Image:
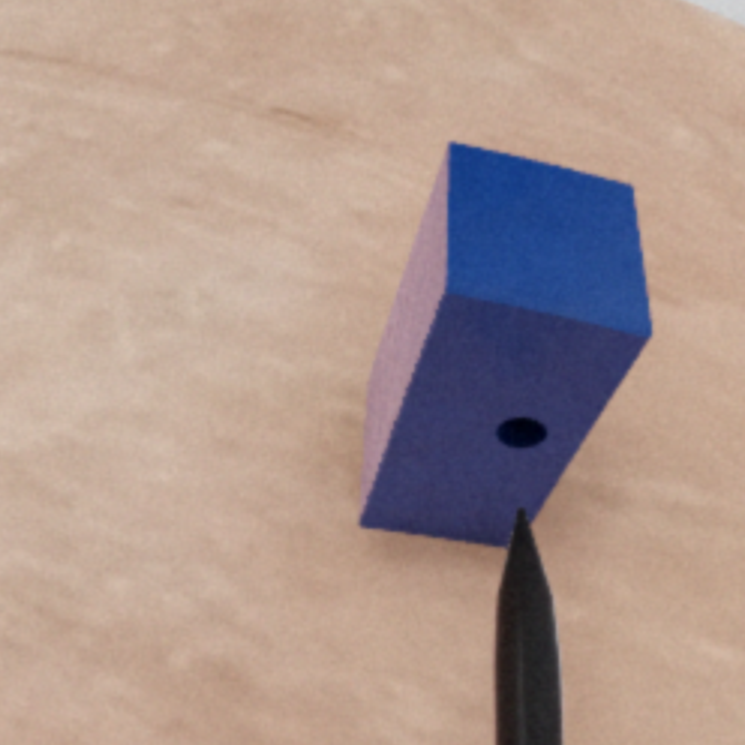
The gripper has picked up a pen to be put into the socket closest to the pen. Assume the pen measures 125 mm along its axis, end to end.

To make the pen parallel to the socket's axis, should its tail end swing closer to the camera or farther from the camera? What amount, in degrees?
Closer, 6.8°

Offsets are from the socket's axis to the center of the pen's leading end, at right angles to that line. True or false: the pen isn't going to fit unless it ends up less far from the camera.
False

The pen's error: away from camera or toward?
Toward the camera.

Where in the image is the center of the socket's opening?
(521, 433)

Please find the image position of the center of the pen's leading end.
(521, 508)

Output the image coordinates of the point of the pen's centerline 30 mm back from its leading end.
(527, 712)

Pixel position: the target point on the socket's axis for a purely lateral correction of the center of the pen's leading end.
(523, 516)

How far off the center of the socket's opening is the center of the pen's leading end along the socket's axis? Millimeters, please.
15.2 mm

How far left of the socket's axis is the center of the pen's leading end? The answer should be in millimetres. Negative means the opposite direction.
0.2

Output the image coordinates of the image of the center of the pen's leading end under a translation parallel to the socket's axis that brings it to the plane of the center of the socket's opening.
(519, 425)
